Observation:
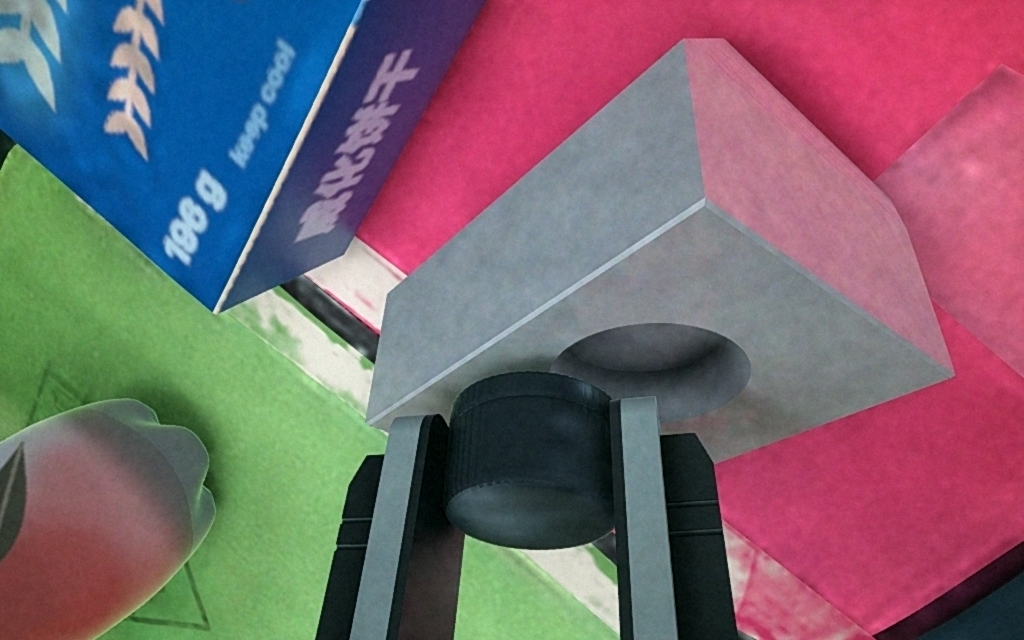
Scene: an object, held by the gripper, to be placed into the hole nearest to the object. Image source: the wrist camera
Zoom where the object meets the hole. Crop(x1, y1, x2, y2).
crop(260, 10, 890, 640)
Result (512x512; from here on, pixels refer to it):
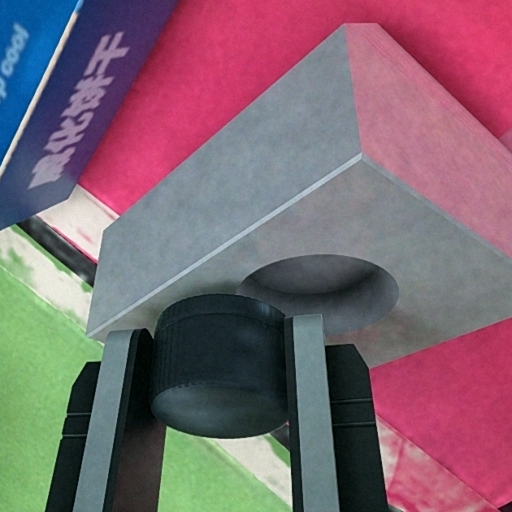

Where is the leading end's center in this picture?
[224, 329]

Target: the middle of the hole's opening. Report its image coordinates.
[315, 300]

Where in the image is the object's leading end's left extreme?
[156, 329]

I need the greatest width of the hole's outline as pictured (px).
164

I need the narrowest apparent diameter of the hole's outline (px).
82

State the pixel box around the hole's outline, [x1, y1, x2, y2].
[235, 254, 398, 336]

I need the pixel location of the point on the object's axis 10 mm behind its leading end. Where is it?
[223, 374]

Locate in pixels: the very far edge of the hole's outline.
[311, 336]

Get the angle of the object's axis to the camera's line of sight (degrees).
60

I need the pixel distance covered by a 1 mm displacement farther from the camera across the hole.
2.5

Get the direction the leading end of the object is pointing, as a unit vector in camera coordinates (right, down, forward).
[0.05, -0.79, 0.61]

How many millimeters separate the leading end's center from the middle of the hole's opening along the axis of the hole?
4.4 mm

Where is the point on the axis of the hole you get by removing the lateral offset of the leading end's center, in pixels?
[317, 319]

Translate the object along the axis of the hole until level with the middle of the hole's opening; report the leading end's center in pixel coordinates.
[225, 310]

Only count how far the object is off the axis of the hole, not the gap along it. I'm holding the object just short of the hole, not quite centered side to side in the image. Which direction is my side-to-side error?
Leftward.

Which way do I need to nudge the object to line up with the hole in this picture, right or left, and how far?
Right, 18.4 mm

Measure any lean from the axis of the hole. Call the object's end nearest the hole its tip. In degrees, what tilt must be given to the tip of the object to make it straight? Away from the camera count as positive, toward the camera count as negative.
-3°

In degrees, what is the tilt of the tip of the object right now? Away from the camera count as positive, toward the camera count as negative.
+3°

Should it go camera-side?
Yes.

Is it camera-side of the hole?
No.
